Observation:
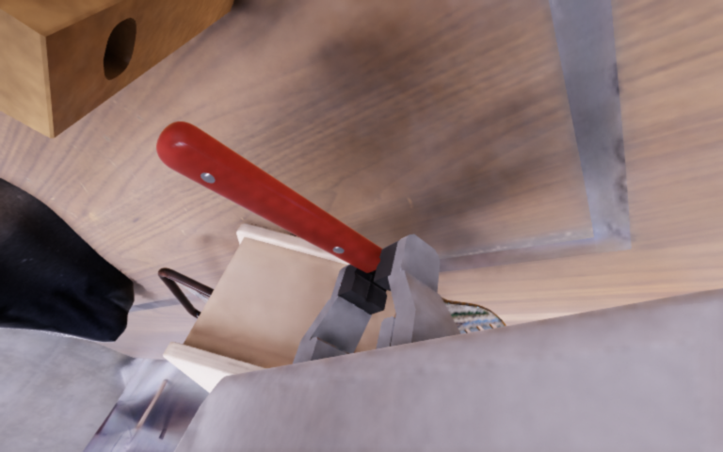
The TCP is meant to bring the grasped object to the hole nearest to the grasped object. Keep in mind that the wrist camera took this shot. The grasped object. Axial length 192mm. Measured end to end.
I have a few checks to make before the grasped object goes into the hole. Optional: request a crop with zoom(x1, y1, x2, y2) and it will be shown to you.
zoom(0, 0, 350, 350)
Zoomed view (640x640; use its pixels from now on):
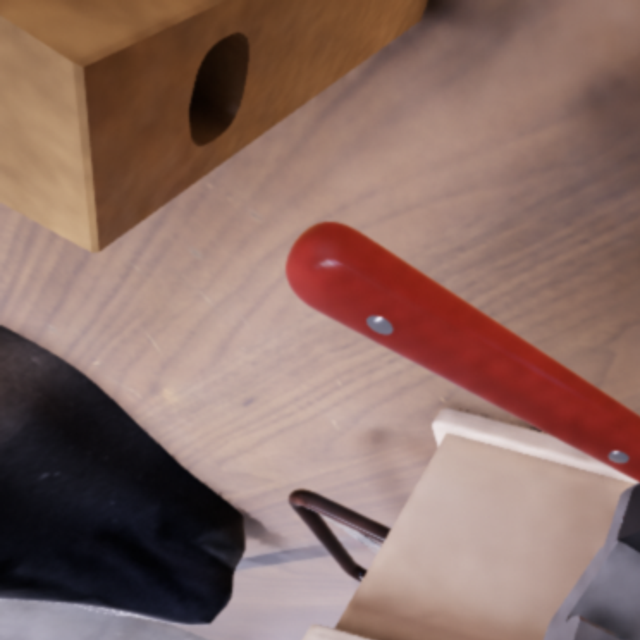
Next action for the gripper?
Swing the grasped object's rear end 4° towards the camera, pivoting on its leading end. Shift the grasped object 13.0 mm up in the image and 5.1 mm towards the camera. Then slide it straight in.
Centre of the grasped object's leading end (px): x=294, y=245
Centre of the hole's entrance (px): x=219, y=92
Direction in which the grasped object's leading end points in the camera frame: [-0.76, -0.50, -0.42]
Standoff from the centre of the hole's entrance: 16.7 mm
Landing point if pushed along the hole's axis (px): x=181, y=175
